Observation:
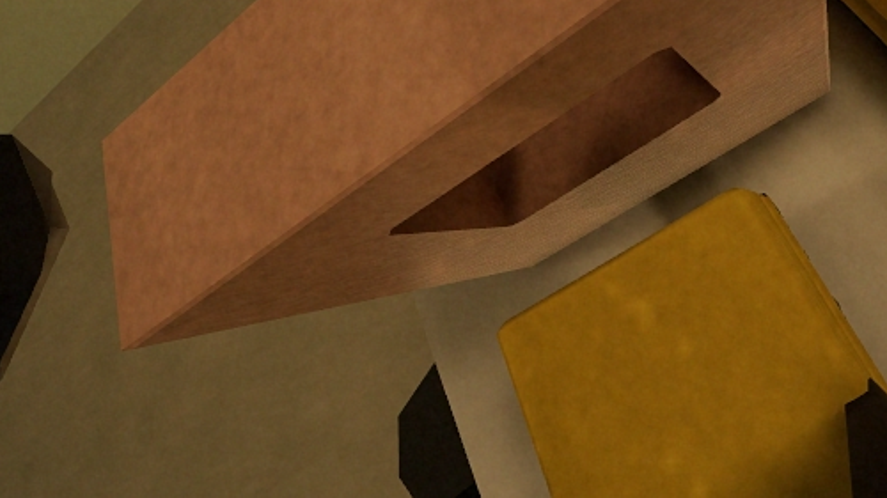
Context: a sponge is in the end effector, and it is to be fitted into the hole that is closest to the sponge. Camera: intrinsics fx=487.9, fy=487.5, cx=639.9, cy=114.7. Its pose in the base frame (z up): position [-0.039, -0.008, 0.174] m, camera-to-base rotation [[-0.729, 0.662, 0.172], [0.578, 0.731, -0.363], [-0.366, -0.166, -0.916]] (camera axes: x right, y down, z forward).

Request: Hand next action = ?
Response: Tilt the sponge's back end 3° away from the camera, pivoting on its leading end. Move the sponge 5 mm left and 23 mm towards the camera. Then push it straight in.

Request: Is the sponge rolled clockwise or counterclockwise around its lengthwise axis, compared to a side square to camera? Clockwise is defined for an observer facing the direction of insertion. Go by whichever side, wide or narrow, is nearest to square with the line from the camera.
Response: counterclockwise

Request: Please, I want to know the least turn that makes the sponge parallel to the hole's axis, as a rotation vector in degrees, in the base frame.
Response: [-3, 1, -1]

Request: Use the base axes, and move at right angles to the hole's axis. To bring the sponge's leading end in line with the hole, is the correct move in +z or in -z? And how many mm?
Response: 23 mm +z

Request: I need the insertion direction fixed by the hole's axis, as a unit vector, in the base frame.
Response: [-0.18, -0.98, 0.00]
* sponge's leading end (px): (641, 253)
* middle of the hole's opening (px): (571, 158)
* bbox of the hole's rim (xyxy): [381, 43, 723, 236]
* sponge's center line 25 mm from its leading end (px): (691, 357)
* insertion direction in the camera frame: [-0.44, -0.84, 0.33]
